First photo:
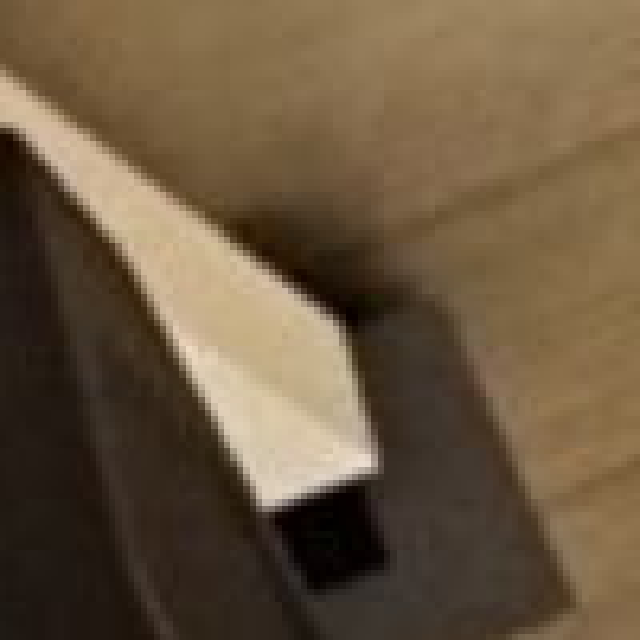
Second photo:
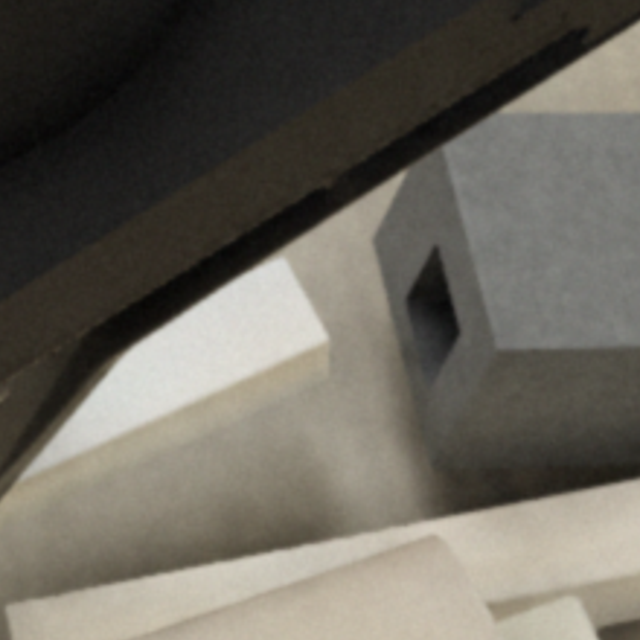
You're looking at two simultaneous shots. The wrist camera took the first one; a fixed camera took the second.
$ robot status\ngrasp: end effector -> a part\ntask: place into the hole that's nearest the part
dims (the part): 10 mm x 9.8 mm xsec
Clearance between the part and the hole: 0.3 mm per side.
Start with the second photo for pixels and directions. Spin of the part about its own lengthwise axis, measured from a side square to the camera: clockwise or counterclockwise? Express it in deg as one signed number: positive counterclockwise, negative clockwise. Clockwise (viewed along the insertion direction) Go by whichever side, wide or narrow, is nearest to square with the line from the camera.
+22

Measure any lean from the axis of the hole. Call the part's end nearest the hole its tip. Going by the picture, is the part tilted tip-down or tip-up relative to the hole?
tip-up

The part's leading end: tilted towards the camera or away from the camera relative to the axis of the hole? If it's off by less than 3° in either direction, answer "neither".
Towards

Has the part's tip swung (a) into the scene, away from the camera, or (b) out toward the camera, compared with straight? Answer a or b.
b

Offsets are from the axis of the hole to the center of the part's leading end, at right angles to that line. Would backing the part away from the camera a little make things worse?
Yes

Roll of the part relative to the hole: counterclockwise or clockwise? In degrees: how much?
Clockwise, 5°
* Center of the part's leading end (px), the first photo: (291, 419)
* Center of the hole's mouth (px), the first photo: (286, 514)
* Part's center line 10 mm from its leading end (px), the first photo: (221, 373)
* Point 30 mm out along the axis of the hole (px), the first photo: (247, 499)
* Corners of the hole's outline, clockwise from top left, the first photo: (184, 467), (327, 407), (391, 563), (244, 625)
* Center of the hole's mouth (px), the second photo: (432, 316)
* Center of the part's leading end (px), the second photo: (307, 317)
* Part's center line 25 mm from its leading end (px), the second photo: (73, 423)
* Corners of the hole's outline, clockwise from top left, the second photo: (436, 241), (460, 333), (428, 391), (405, 300)
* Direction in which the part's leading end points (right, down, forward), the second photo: [0.88, -0.42, 0.22]
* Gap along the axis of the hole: 10.9 mm
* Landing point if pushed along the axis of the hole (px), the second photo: (411, 315)
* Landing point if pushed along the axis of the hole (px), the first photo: (303, 430)

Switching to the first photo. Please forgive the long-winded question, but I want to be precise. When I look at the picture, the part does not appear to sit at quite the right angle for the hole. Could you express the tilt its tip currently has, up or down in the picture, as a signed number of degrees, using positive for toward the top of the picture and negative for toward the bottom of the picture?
-12°
